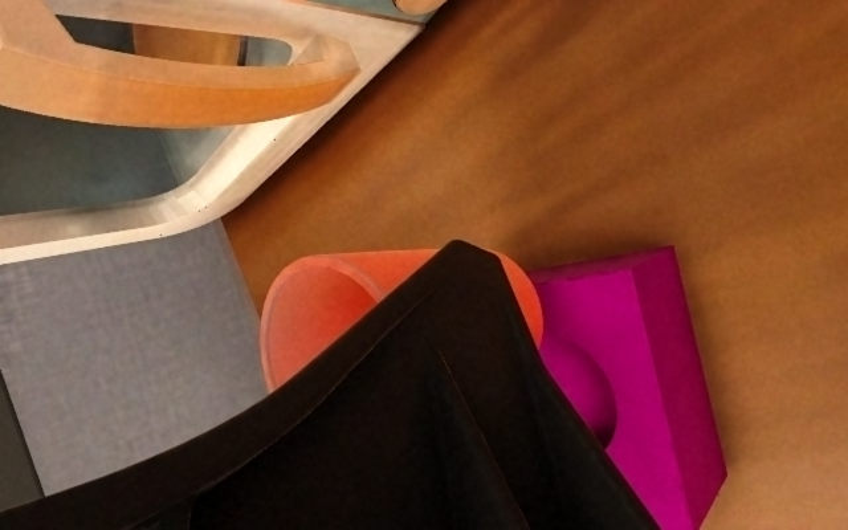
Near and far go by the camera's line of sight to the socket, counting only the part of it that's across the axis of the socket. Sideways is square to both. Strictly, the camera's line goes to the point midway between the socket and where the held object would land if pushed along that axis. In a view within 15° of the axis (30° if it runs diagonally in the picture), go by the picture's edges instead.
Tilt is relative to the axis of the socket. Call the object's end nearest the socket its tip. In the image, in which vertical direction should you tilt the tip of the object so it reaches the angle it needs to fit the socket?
Up

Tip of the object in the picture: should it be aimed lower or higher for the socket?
higher

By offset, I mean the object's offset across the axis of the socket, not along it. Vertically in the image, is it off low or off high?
High

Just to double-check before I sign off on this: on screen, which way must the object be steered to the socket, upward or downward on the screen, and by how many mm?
Downward, 26.1 mm
